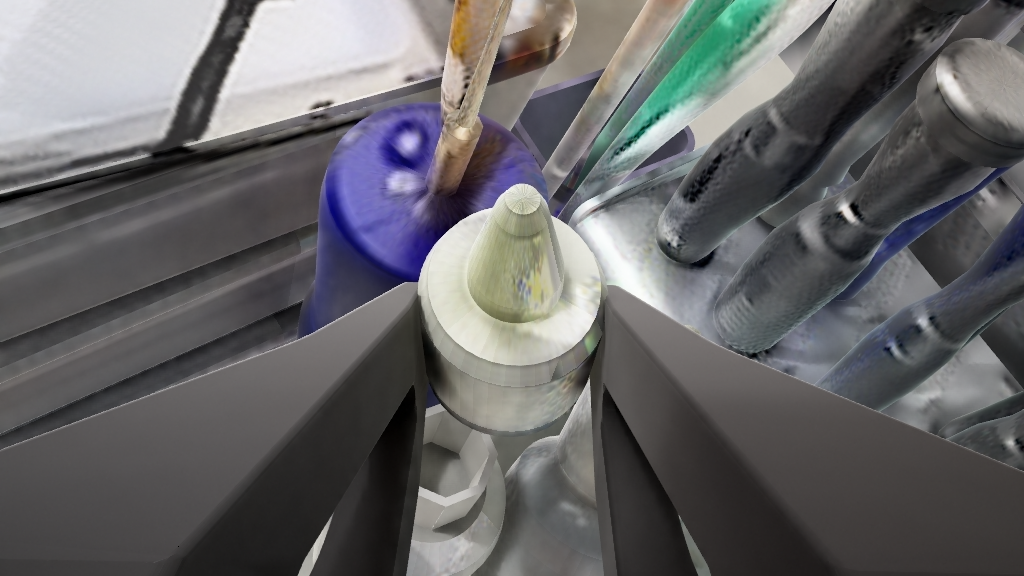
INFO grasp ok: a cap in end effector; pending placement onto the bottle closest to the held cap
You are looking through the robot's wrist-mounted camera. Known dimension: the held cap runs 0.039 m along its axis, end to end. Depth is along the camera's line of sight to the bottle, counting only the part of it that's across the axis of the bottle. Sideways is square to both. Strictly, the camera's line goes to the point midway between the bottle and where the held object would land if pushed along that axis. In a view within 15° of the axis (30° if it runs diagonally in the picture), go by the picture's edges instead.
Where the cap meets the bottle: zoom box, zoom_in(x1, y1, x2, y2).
zoom_in(330, 110, 760, 540)
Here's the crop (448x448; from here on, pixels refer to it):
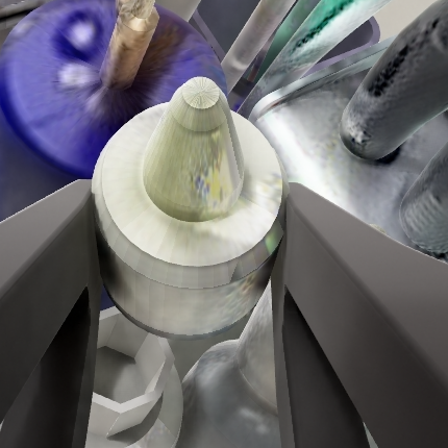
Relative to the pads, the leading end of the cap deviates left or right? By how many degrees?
1° left
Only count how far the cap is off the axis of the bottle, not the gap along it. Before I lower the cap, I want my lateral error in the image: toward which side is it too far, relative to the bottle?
The right.
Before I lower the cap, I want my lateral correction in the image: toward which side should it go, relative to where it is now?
The left.
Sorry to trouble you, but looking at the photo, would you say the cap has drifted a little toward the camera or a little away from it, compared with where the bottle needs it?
away
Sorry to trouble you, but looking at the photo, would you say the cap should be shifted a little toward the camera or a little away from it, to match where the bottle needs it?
toward
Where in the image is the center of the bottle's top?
[119, 357]
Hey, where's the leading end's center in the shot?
[183, 258]
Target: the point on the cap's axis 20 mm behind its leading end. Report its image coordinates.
[187, 185]
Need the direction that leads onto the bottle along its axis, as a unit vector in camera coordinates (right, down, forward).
[-0.22, 0.46, 0.86]
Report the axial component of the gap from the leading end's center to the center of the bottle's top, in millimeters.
36.9
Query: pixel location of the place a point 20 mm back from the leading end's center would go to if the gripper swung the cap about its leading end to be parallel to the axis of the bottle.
[221, 188]
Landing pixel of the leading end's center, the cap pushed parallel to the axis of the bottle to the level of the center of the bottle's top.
[135, 344]
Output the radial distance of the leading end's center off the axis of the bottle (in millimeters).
3.5
